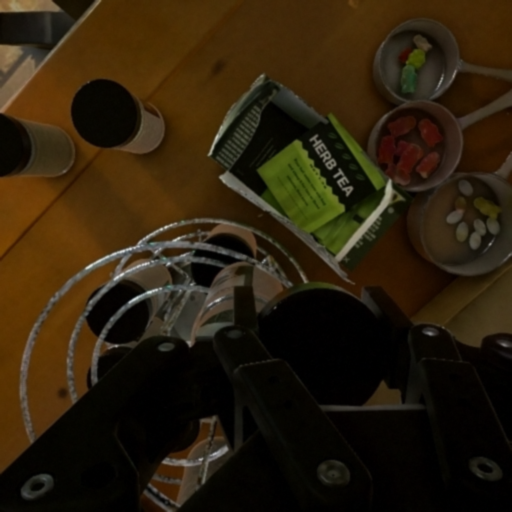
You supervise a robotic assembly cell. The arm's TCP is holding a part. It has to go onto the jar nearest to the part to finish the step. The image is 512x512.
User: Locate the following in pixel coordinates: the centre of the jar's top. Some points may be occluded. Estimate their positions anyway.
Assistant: (241, 343)
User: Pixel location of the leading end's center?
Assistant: (313, 345)
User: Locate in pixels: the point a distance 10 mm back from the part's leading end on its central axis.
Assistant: (318, 354)
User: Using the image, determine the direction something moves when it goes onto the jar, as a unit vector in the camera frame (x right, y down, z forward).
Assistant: [0.01, -0.18, 0.98]
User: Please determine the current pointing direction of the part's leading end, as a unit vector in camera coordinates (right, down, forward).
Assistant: [-0.04, -0.10, 0.99]
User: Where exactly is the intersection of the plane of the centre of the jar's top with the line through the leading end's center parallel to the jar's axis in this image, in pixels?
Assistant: (304, 314)
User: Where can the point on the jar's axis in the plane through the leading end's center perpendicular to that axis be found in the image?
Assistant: (236, 379)
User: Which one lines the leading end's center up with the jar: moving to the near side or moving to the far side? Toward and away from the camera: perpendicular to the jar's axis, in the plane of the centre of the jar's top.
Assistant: Far side
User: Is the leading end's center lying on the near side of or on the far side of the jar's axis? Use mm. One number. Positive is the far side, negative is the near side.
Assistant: -11
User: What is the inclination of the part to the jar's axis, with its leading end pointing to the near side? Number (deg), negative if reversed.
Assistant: -4.4
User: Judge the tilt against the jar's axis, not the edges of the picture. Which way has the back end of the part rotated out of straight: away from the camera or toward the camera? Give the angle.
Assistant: Toward the camera, 4.4°
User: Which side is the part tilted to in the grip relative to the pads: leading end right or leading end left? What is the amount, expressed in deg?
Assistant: 0.6 degrees right
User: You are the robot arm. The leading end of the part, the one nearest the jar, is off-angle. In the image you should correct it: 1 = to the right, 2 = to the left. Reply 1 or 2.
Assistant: 1
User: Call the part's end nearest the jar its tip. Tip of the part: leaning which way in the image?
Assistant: Left
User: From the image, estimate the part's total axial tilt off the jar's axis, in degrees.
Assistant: 5.5
